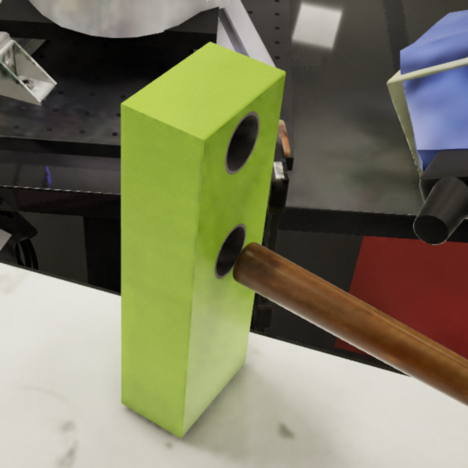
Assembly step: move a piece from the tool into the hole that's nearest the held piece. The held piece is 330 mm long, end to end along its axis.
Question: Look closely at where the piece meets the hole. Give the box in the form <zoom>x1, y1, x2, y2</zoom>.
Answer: <zoom>200, 190, 380, 370</zoom>
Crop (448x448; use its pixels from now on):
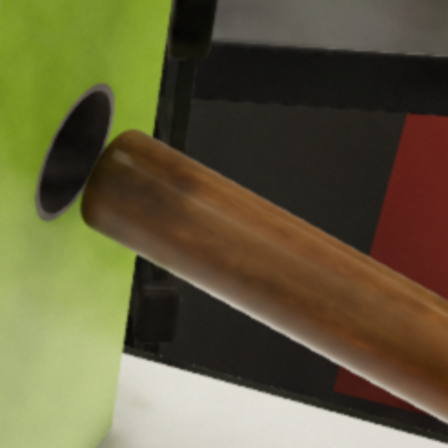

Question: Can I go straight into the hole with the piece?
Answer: Not yet. Tilt the piece's rear end 3° up in the image and 2° towards the camera, pivoting on its leading end. Then slide it straight in.
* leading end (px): [101, 171]
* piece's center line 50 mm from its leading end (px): [394, 334]
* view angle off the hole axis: 70°
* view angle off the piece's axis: 73°
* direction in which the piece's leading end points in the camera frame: [-0.83, -0.46, 0.31]
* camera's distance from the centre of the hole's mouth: 33.2 cm

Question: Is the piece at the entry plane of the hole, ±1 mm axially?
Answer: no
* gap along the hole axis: 5.1 mm
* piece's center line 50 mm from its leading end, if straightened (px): [400, 317]
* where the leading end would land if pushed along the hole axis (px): [72, 157]
